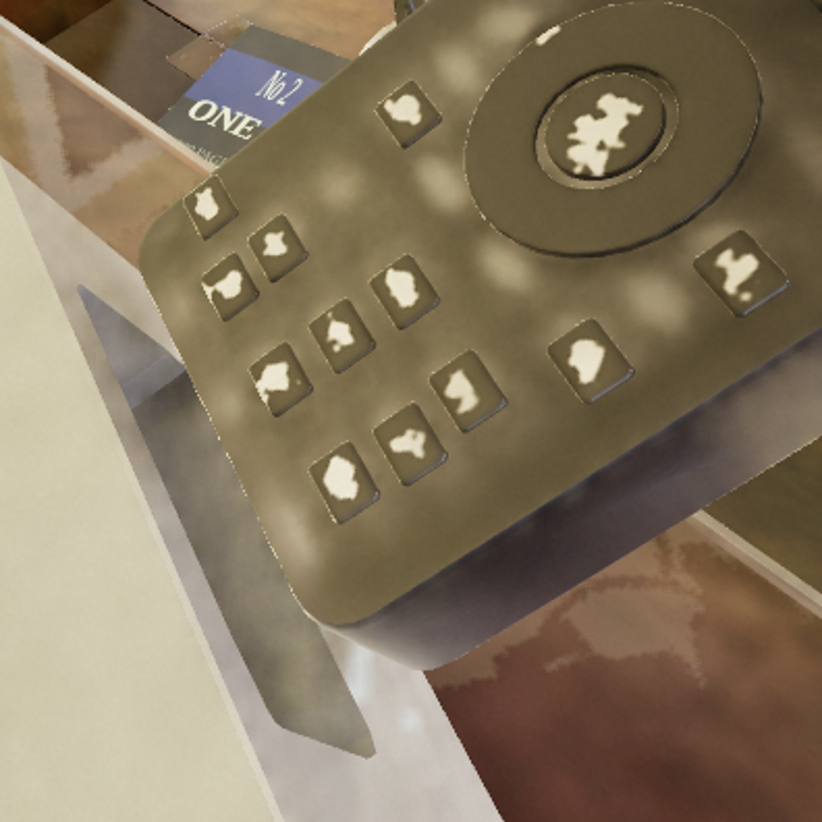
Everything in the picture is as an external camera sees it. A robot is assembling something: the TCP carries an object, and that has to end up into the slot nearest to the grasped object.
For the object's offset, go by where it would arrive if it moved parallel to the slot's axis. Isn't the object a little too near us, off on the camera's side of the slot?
Yes
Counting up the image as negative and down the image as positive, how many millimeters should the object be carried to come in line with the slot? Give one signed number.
+2.7 mm
